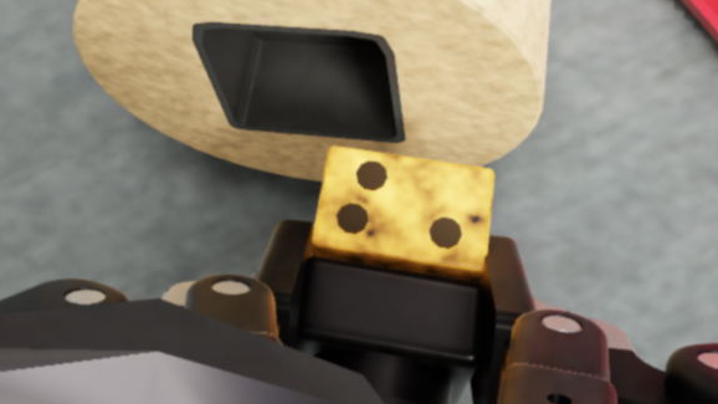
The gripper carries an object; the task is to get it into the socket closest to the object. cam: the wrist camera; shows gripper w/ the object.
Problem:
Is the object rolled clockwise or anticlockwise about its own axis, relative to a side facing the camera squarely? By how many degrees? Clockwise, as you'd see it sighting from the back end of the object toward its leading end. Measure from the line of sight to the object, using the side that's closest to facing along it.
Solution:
0°

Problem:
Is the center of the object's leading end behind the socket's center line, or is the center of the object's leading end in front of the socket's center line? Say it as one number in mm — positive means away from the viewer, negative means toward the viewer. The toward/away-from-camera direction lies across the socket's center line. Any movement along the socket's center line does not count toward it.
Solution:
-1.3

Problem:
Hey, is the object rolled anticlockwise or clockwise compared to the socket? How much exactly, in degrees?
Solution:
Clockwise, 7°

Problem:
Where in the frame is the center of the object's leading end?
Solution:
[405, 193]

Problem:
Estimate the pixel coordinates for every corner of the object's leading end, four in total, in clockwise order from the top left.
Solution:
[328, 142], [496, 166], [472, 238], [329, 216]

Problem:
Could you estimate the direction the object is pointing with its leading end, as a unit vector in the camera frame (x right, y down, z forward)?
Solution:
[0.18, -0.87, 0.46]

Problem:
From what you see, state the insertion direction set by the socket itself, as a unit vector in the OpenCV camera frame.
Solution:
[0.18, -0.87, 0.46]

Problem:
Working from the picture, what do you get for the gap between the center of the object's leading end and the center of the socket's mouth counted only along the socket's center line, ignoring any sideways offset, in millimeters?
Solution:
19.1 mm

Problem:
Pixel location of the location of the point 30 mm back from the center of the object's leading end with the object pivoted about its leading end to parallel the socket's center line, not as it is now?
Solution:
[383, 357]

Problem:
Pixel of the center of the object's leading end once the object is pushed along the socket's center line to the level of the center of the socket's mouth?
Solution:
[418, 101]

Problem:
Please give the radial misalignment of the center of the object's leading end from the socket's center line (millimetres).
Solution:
22.1 mm
